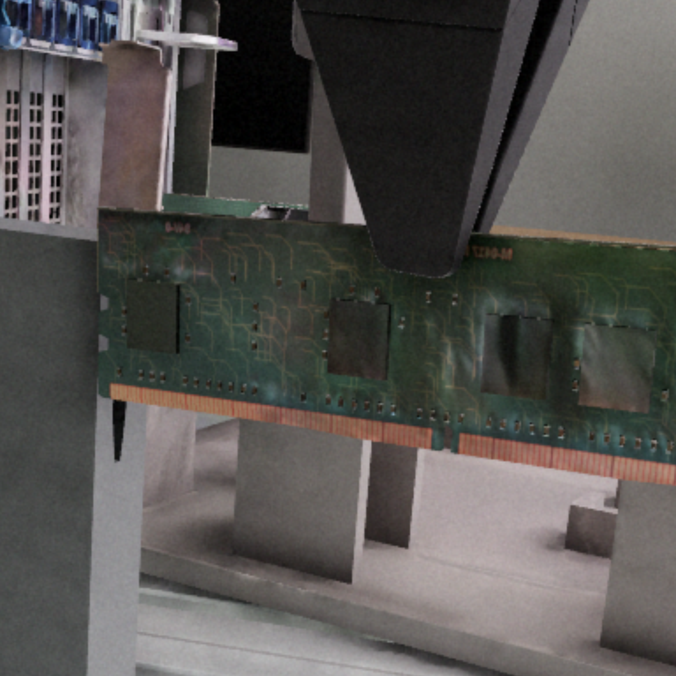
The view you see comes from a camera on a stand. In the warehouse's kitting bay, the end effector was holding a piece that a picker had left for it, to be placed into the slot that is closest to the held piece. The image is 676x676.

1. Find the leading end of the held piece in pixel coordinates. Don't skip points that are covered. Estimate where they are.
(99, 303)

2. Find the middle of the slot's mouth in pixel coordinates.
(121, 373)

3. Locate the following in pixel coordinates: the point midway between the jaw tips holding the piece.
(420, 269)

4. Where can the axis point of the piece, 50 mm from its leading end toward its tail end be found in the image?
(381, 334)

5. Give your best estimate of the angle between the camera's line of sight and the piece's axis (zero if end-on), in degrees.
54°

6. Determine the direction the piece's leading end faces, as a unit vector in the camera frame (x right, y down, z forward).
[-0.90, -0.13, 0.42]

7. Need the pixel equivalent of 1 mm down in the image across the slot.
5.7

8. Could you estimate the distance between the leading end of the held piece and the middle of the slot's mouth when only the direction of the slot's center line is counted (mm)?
3.5 mm

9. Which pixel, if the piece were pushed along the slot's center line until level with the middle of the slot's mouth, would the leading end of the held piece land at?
(81, 300)

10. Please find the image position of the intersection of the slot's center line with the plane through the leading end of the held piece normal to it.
(138, 376)

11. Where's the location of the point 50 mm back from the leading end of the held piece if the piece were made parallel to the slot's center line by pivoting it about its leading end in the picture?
(389, 345)

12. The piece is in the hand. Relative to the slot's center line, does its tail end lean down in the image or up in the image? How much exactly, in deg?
up, 2°

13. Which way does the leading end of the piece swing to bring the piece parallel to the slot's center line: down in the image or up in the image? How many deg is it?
up, 2°

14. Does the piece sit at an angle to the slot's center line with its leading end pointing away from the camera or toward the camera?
away

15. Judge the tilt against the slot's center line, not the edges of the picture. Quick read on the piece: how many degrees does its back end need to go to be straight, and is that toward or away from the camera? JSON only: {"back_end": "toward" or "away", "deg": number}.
{"back_end": "away", "deg": 4}

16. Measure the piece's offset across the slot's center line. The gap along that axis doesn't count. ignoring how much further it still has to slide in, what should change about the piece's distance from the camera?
make it farther

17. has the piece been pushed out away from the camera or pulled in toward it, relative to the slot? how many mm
pulled in toward the camera, 15.7 mm

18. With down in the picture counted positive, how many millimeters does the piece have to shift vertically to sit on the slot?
11.1 mm

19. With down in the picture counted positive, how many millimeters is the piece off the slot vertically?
-11.1 mm
